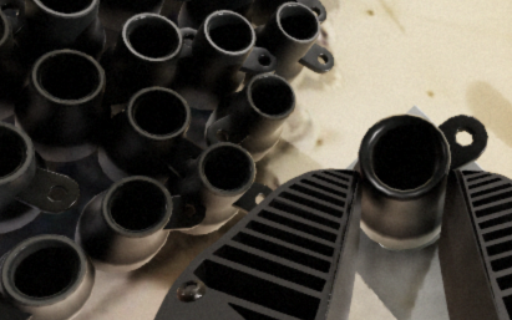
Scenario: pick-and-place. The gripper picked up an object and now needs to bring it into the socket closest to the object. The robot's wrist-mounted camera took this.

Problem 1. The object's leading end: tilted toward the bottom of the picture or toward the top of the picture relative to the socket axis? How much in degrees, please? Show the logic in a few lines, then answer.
Leading end at (402, 199)
30 mm back along its center line: (403, 170)
If it were straight, that would be at (371, 164)
The difference has a component of 6.2 px toward the bottom of the picture
At about 4.37 px/mm, that's 6.2 / 4.37 = 1.4 mm
Its rear end leans asin(1.4 / 30) = 3° that way, so its leading end points toward the top of the picture
So: 3 degrees up

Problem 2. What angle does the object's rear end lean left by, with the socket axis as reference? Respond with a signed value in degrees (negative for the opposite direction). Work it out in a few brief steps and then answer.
Leading end at (402, 199)
30 mm back along its center line: (403, 170)
If it were straight, that would be at (371, 164)
The difference has a component of 31.7 px right
At about 4.47 px/mm, that's 31.7 / 4.47 = 7.1 mm
Its rear end leans asin(7.1 / 30) = 14° that way, so its leading end points left
So: -14
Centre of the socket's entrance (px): (406, 201)
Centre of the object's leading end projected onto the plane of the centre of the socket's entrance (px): (405, 203)
